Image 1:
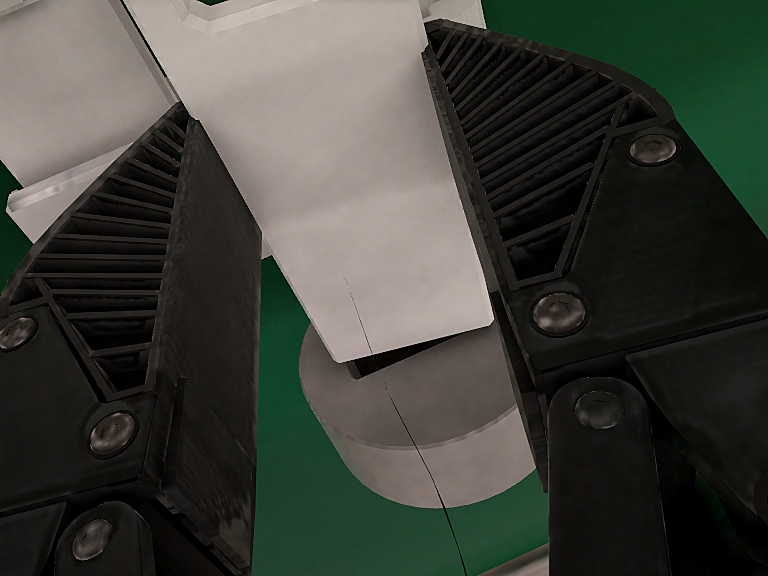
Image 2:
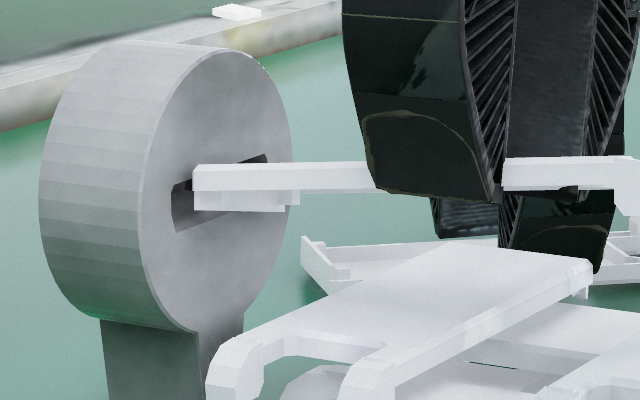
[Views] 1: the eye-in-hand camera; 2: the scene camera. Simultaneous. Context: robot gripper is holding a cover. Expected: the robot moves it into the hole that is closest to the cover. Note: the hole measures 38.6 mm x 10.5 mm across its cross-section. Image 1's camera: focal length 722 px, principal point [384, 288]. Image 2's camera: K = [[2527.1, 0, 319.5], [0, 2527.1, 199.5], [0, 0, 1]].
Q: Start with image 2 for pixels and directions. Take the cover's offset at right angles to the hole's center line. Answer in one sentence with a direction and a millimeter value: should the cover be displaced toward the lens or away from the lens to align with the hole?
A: It should be displaced 2.0 mm toward the lens.
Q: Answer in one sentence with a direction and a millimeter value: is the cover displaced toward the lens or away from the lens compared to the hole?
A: It is displaced 2.0 mm away from the lens.
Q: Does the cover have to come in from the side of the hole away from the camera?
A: Yes
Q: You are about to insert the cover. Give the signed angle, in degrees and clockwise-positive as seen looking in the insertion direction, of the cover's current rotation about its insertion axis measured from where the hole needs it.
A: +12°
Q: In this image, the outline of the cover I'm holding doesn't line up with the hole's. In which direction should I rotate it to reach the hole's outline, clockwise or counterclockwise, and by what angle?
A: Counterclockwise, 12°.
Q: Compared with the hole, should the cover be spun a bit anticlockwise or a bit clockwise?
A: anticlockwise
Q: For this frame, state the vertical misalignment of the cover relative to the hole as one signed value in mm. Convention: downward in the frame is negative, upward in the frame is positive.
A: +1.2 mm
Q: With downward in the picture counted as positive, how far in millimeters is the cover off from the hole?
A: -1.2 mm
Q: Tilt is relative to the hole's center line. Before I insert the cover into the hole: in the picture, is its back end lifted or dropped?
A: Lifted
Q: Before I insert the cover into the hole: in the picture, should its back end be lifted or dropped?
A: Dropped
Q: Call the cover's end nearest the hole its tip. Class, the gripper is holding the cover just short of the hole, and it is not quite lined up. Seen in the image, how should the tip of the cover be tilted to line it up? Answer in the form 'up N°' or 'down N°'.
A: up 7°
